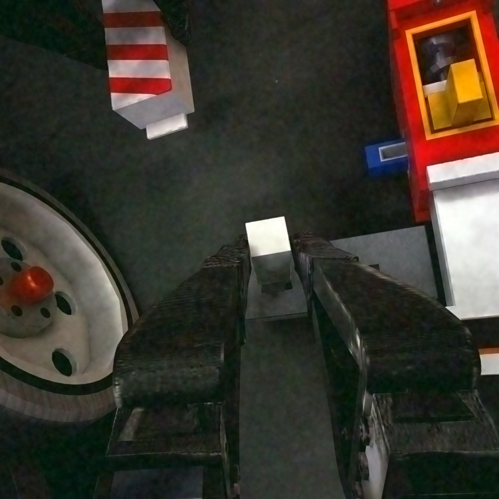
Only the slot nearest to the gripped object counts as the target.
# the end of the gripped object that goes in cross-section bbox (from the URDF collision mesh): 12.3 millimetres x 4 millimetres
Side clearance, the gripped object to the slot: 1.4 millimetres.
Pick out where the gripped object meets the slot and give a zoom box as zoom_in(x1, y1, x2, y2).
zoom_in(220, 240, 320, 340)
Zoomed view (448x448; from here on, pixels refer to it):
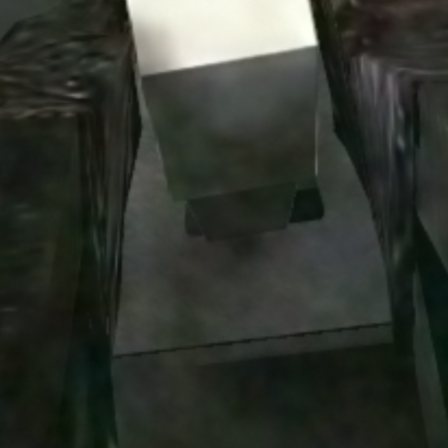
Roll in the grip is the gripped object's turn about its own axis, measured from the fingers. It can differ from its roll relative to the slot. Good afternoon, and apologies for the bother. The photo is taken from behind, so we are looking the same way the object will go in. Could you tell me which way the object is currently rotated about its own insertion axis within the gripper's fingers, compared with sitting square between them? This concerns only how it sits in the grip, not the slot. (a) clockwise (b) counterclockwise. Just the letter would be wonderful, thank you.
b
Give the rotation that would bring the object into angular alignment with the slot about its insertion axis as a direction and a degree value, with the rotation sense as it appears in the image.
clockwise 5 deg
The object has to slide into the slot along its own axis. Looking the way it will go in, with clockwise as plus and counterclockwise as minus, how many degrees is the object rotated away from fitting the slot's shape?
-5°
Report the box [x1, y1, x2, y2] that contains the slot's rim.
[184, 156, 323, 236]
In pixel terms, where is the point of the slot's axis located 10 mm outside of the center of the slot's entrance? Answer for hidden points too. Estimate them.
(224, 187)
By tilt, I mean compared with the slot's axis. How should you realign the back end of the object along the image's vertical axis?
Tilt it down
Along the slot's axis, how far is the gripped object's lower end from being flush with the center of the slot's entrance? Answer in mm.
4 mm
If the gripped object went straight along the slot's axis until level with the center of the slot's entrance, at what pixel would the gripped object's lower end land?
(255, 220)
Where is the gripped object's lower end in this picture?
(244, 217)
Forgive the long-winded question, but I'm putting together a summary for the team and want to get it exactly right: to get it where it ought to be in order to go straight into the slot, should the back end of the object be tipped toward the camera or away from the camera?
Away
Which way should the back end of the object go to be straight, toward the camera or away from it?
Away from the camera, by 10°.
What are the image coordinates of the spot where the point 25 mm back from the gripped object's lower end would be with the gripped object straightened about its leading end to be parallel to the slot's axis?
(168, 195)
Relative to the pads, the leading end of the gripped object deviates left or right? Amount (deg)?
4 degrees right
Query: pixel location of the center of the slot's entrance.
(251, 196)
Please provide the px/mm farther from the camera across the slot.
9.2
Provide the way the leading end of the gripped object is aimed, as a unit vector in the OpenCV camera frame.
[0.09, 0.33, 0.94]
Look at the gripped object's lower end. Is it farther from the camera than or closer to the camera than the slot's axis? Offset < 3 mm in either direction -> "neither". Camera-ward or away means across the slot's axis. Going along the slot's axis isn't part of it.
neither
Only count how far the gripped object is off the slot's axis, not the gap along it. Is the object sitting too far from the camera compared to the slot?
No
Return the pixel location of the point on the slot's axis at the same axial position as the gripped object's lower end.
(240, 192)
